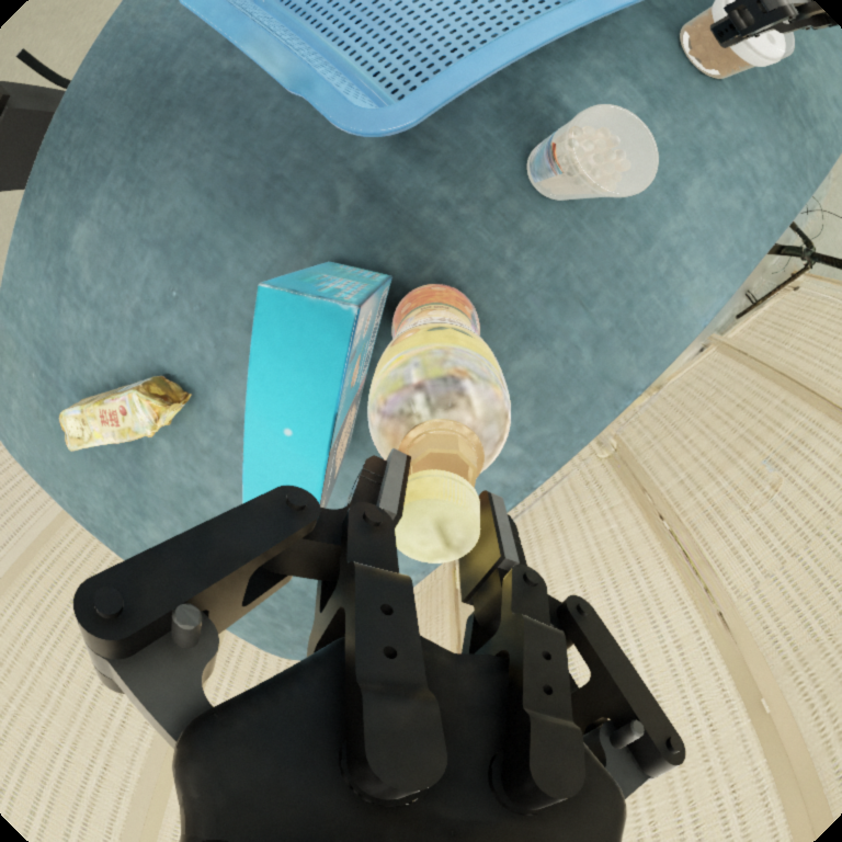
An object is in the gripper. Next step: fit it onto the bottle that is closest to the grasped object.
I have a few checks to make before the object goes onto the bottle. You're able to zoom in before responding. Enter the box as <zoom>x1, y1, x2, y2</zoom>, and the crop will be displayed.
<zoom>340, 410, 490, 560</zoom>
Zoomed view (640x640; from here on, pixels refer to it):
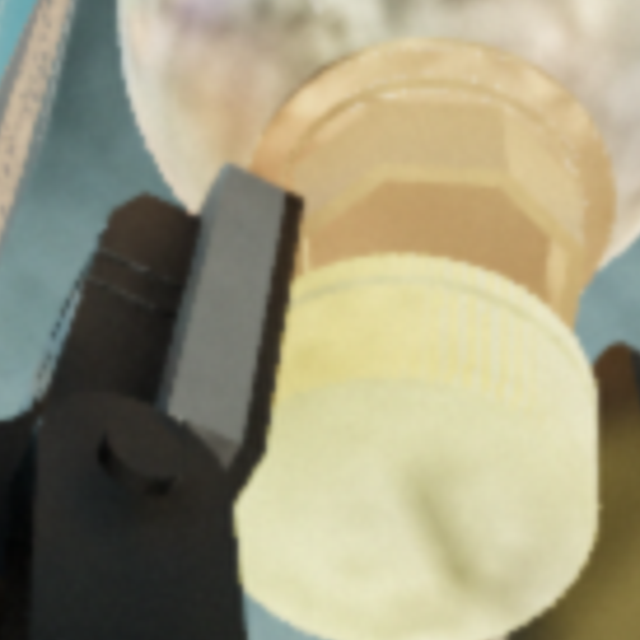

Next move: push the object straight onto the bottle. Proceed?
Not yet. Tilt the object's back end 3° to the right, pivoting on its leading end. Move the object 2.0 mm to the right and 9.1 mm nearer to the camera. Then guide it straight on.

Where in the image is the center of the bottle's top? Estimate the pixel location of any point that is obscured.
(432, 292)

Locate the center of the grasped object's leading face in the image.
(407, 407)

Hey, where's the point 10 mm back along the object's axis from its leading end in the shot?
(399, 490)

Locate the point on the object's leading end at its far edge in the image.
(407, 542)

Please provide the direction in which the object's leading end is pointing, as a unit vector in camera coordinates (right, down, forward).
[0.09, -0.46, 0.88]

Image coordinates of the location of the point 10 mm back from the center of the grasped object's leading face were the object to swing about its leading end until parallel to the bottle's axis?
(406, 489)

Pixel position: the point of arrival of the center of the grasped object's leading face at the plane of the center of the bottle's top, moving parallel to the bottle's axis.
(407, 382)
